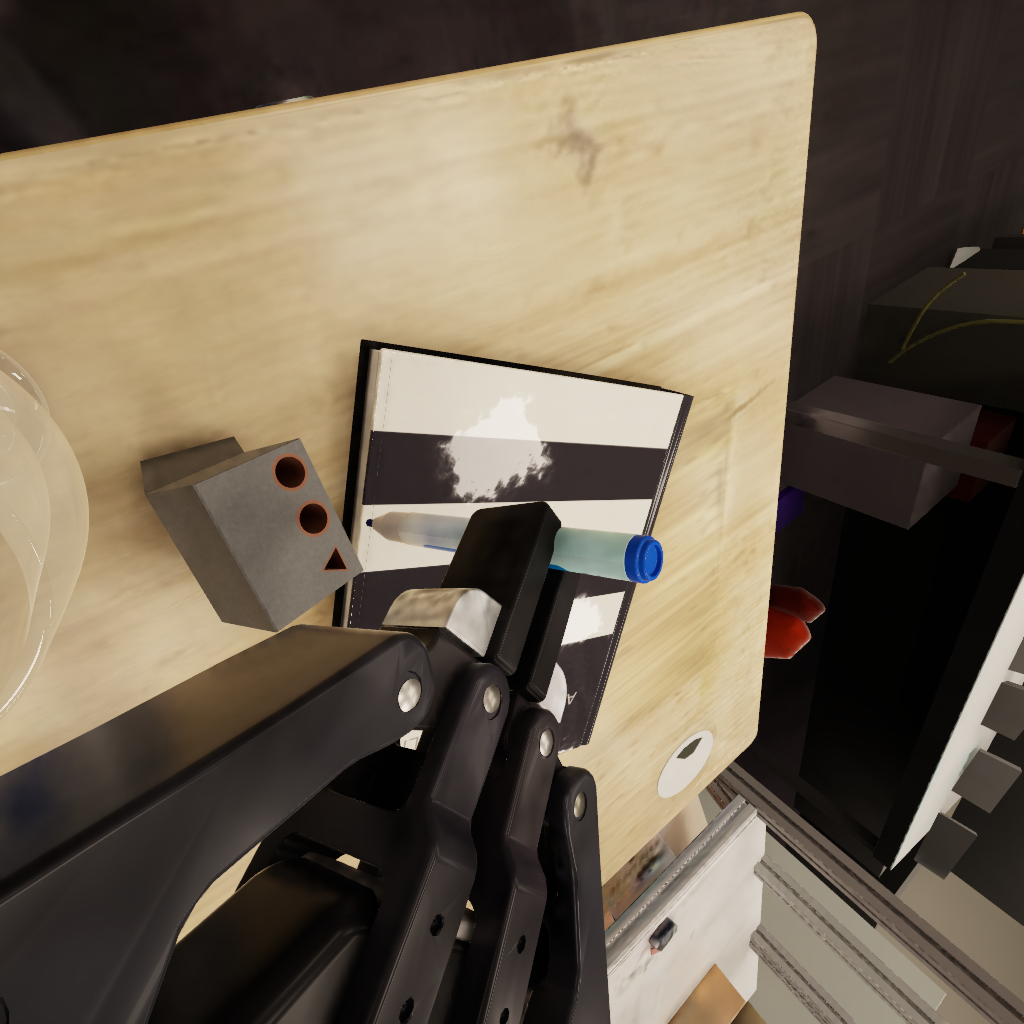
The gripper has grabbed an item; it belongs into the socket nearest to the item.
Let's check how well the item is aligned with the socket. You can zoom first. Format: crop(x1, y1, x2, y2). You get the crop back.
crop(290, 430, 480, 620)
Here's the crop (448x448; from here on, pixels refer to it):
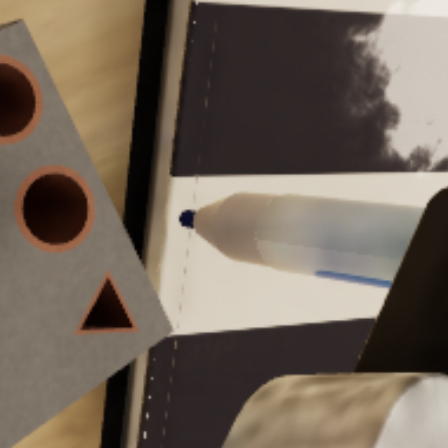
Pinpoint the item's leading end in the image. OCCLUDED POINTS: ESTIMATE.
(183, 218)
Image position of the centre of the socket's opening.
(56, 208)
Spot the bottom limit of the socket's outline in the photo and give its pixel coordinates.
(58, 244)
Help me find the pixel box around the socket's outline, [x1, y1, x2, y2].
[22, 173, 88, 244]
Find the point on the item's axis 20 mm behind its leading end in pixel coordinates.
(276, 230)
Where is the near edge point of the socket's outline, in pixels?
(22, 210)
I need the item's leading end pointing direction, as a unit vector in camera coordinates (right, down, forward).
[-0.75, -0.06, 0.66]
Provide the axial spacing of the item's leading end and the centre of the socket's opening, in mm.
31.6
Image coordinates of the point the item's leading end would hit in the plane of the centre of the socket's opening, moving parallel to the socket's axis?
(56, 225)
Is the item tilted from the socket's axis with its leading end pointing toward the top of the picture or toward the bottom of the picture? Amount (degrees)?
6° up
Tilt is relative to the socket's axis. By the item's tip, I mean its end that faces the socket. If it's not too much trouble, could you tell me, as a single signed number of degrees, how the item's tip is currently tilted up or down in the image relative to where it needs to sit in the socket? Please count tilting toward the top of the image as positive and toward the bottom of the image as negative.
+6°
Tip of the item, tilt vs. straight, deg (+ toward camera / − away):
-2°
